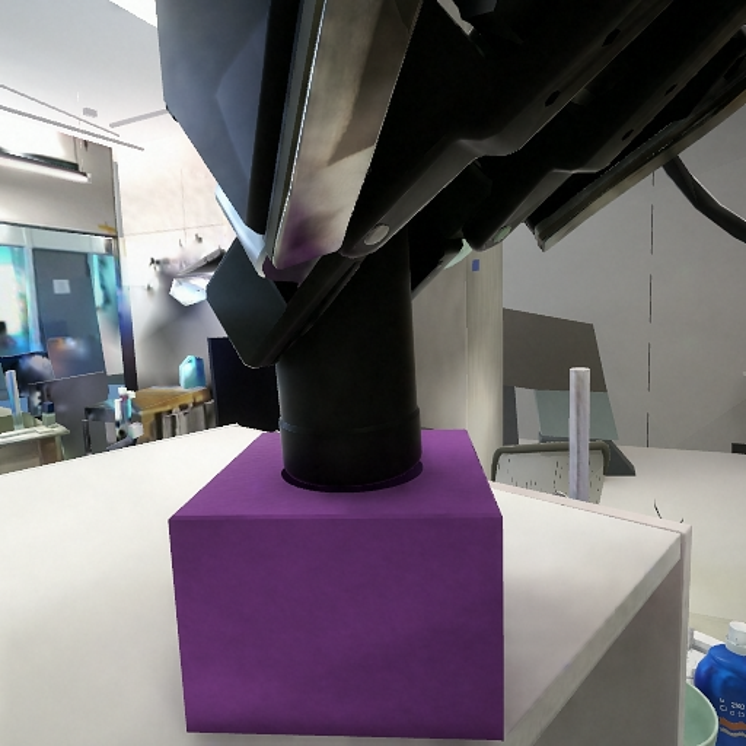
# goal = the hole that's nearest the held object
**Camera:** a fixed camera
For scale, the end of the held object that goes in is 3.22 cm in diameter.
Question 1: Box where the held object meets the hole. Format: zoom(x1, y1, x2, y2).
zoom(250, 290, 550, 590)
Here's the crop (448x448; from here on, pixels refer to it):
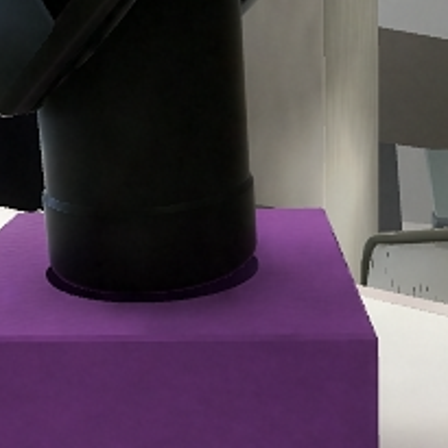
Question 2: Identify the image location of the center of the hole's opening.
(153, 265)
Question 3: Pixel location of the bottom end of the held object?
(154, 259)
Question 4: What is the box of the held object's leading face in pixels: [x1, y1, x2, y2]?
[51, 228, 256, 299]
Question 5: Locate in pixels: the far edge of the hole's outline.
(152, 237)
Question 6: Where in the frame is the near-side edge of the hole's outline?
(154, 302)
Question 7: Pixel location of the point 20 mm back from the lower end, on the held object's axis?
(144, 132)
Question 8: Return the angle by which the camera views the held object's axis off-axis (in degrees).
71
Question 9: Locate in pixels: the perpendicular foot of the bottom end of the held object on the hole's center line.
(152, 259)
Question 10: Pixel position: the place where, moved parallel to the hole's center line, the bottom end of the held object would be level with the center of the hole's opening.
(154, 266)
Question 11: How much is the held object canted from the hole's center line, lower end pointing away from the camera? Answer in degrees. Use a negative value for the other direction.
3
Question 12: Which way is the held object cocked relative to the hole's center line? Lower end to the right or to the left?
Right
